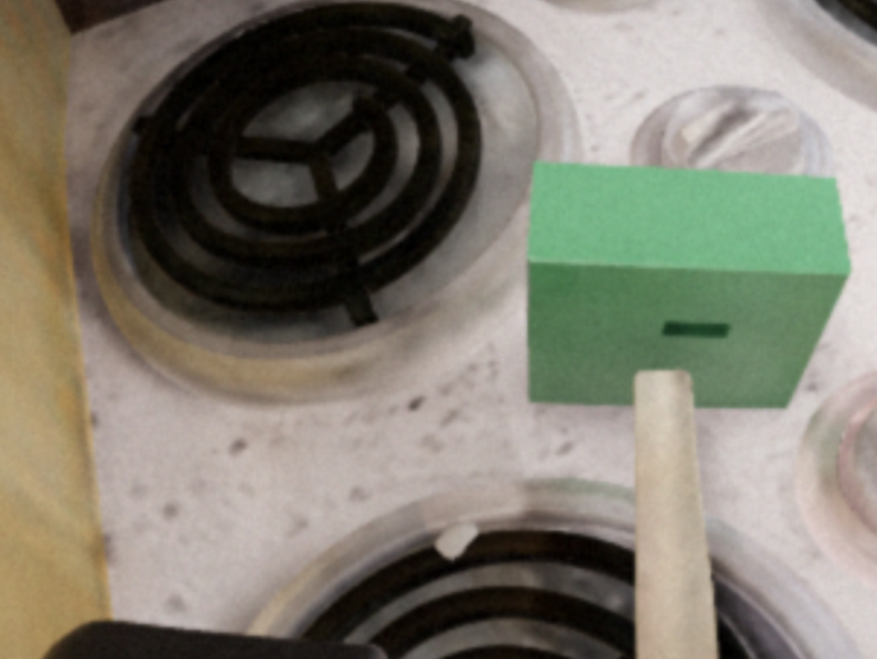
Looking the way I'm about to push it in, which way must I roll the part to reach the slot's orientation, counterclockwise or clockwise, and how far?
Clockwise, 10°.

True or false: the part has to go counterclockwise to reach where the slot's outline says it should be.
False.

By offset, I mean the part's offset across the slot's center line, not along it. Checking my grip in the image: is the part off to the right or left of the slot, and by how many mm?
Left, 7 mm
